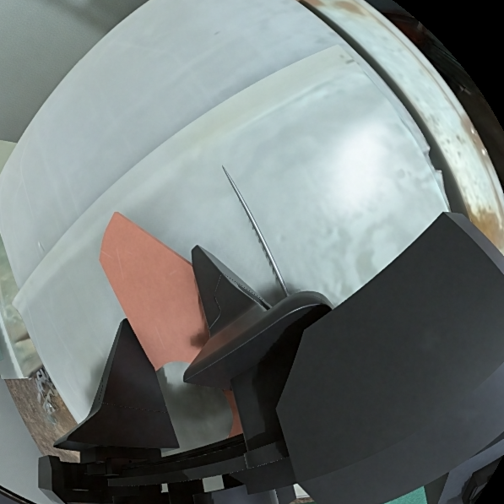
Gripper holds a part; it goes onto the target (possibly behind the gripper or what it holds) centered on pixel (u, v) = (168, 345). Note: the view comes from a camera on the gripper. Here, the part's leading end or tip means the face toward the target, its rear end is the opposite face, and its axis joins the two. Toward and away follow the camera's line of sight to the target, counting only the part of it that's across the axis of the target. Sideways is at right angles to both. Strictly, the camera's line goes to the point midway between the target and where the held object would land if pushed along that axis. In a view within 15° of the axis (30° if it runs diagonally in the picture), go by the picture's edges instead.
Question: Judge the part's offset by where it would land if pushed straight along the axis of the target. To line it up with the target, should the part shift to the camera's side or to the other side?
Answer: the other side
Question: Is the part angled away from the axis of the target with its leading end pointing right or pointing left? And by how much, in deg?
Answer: 0°
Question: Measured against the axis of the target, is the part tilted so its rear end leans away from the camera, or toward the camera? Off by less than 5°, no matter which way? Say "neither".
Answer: neither
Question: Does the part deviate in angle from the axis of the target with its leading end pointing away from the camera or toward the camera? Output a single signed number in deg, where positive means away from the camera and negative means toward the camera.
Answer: -1
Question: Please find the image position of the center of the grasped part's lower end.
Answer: [210, 373]
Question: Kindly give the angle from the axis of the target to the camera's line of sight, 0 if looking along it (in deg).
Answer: 40°
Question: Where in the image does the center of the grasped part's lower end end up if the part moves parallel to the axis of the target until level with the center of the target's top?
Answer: [223, 354]
